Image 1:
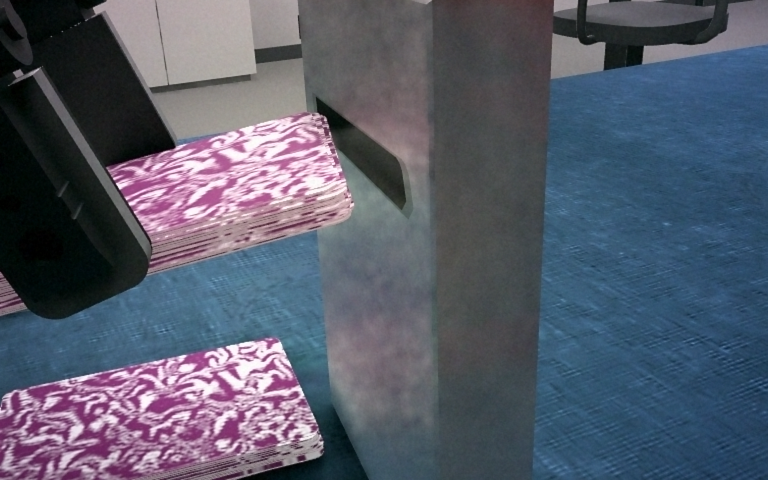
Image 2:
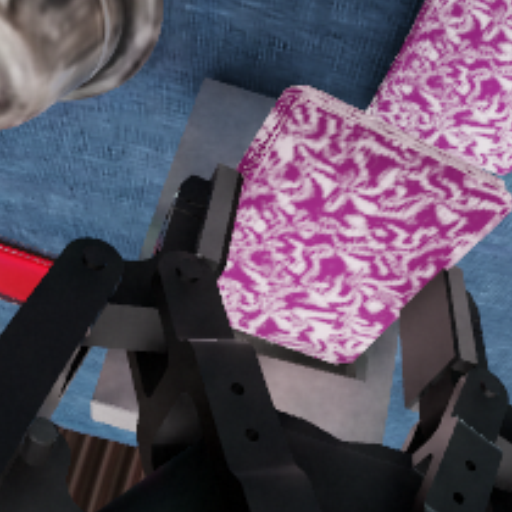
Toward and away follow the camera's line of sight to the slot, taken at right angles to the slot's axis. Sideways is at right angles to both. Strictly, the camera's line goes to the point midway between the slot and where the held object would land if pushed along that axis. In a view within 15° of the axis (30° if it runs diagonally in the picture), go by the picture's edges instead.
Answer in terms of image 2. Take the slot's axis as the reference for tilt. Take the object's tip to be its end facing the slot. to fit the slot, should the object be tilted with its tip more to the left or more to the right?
right
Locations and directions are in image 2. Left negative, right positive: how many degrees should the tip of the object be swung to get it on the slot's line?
7°
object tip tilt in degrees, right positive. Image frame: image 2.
-7
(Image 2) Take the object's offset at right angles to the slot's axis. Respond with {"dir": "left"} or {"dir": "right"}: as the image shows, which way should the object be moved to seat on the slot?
{"dir": "right"}
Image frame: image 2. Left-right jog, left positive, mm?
-3.2 mm
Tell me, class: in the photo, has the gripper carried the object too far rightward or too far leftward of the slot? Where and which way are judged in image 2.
It has carried it too far leftward.
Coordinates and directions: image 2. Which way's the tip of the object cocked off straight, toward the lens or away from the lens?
Toward
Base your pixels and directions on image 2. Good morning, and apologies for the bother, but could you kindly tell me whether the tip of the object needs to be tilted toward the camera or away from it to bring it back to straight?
Away
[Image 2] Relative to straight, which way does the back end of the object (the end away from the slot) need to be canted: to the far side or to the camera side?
Camera side
